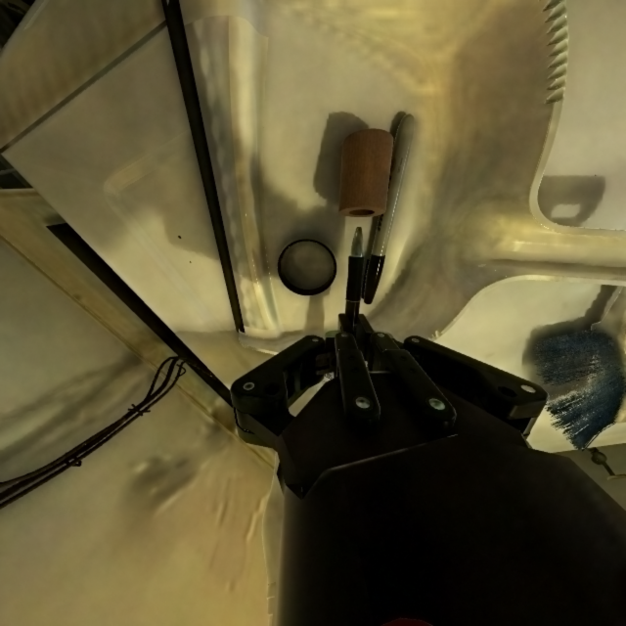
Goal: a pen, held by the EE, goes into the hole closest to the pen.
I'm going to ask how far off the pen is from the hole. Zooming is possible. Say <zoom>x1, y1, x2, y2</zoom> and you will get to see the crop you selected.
<zoom>290, 190, 400, 300</zoom>
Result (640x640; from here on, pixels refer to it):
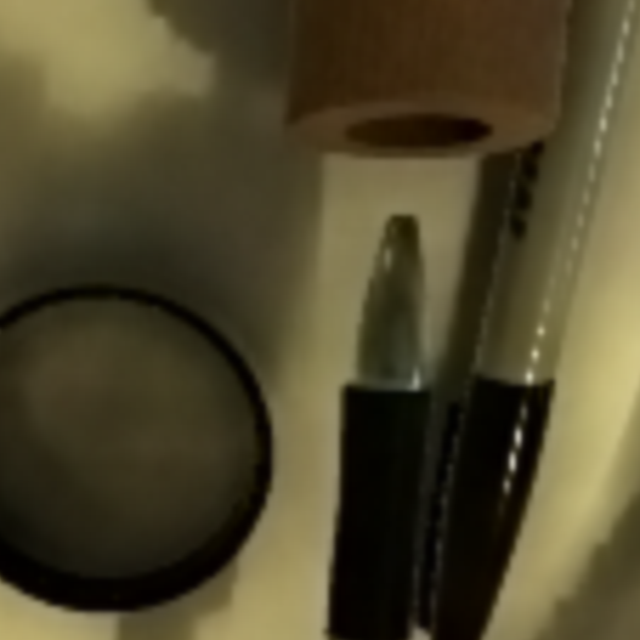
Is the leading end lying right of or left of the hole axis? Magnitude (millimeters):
0.9 mm left
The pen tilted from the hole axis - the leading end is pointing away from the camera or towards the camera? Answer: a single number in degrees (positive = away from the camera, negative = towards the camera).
-8
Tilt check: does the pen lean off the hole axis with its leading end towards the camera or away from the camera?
Towards
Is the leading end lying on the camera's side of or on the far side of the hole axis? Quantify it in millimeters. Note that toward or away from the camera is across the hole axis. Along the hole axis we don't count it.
Hard to tell from this view: probably between 11.0 mm to the camera's side and 1.0 mm to the far side. I'd look again from closer, or from another side.
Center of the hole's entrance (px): (417,132)
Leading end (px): (402,215)
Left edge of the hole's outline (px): (342,133)
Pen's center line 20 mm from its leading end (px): (389,392)
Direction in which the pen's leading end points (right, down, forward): [0.00, -0.93, -0.37]
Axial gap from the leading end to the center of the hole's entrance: 9.2 mm
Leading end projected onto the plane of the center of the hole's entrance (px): (409,128)
